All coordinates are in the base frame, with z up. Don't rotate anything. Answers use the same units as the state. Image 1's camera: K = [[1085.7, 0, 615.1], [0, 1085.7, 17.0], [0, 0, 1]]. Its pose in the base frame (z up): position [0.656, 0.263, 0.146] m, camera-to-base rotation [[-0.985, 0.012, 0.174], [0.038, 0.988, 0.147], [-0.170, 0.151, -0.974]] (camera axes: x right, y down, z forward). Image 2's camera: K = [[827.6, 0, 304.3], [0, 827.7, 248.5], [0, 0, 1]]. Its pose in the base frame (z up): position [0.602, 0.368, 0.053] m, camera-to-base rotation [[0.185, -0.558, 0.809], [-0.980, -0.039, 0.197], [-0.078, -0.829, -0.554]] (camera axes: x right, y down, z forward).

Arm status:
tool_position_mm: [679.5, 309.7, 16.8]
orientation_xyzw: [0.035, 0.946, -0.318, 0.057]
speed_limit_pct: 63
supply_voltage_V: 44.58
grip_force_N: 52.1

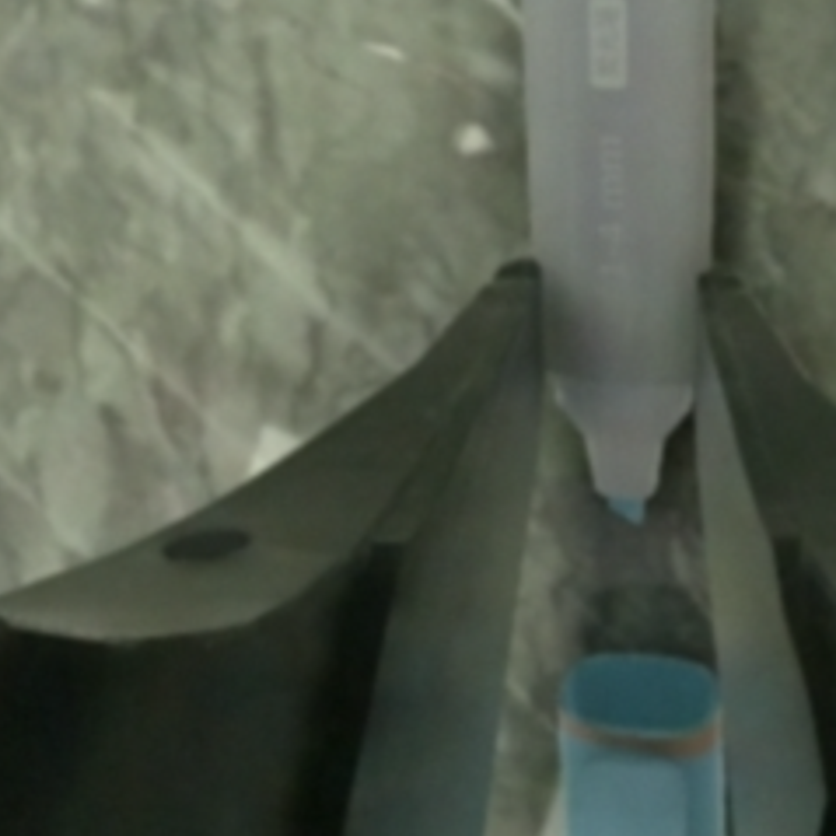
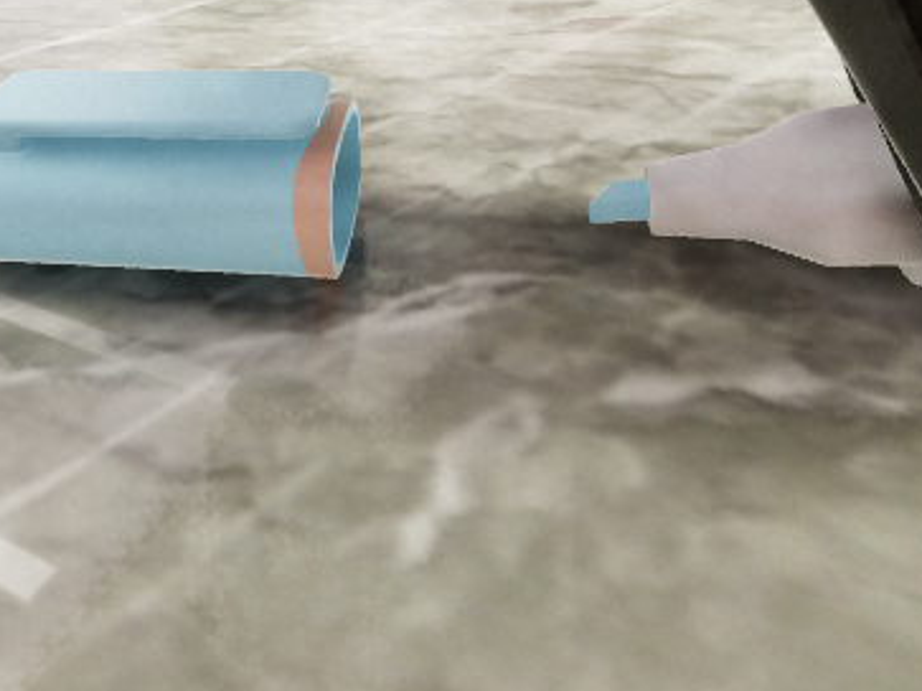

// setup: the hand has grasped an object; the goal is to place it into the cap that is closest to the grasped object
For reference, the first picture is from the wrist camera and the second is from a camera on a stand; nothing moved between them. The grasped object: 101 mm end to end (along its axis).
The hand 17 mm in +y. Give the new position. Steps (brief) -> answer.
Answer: Now at [679.5, 309.7, 16.8]
Move by [0.0, 17.0, 0.0]
x: 679.5 + 0.0 = 679.5
y: 309.7 + 17.0 = 326.7
z: 16.8 + 0.0 = 16.8
Answer: [679.5, 326.7, 16.8]
